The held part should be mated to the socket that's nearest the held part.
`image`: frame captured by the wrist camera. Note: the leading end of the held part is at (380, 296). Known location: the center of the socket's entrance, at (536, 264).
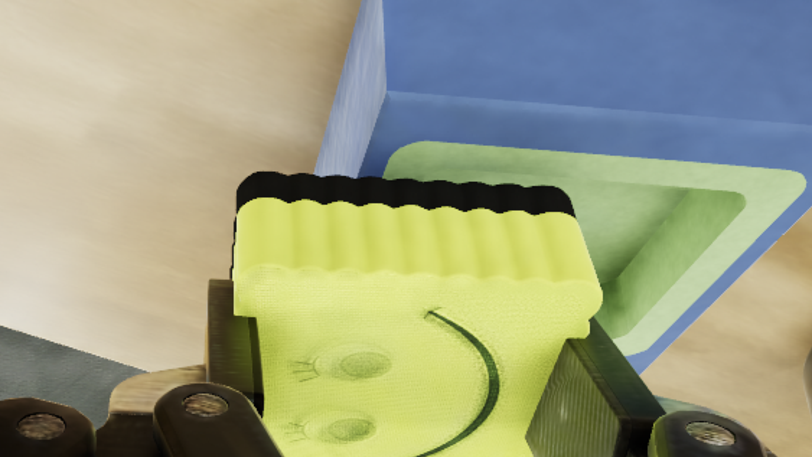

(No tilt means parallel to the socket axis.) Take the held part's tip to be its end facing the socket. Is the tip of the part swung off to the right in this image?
No.
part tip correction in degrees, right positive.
5
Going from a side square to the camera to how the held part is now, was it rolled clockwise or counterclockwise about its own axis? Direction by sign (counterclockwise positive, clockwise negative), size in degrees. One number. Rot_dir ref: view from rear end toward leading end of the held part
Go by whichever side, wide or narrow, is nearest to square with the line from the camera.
-14
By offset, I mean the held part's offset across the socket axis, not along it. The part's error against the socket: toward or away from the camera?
Toward
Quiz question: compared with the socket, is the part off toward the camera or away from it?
Toward it
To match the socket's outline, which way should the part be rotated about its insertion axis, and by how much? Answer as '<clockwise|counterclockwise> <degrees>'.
clockwise 2
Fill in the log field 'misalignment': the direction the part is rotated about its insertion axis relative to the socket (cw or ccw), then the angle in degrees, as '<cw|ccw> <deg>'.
ccw 2
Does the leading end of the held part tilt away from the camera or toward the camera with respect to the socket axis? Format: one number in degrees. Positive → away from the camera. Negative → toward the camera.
16
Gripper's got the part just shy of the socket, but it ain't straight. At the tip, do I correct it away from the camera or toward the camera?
Toward
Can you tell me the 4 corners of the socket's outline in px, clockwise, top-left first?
(428, 166), (758, 193), (621, 341), (360, 321)
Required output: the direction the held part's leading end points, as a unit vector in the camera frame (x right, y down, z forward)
[0.05, -0.69, 0.72]
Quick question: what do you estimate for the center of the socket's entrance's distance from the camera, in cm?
19.7 cm
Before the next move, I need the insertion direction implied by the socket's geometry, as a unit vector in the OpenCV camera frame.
[0.06, -0.87, 0.50]
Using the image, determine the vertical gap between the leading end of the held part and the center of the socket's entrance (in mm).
11.6 mm
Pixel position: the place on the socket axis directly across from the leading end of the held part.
(543, 323)
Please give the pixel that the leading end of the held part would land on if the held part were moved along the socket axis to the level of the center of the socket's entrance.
(378, 237)
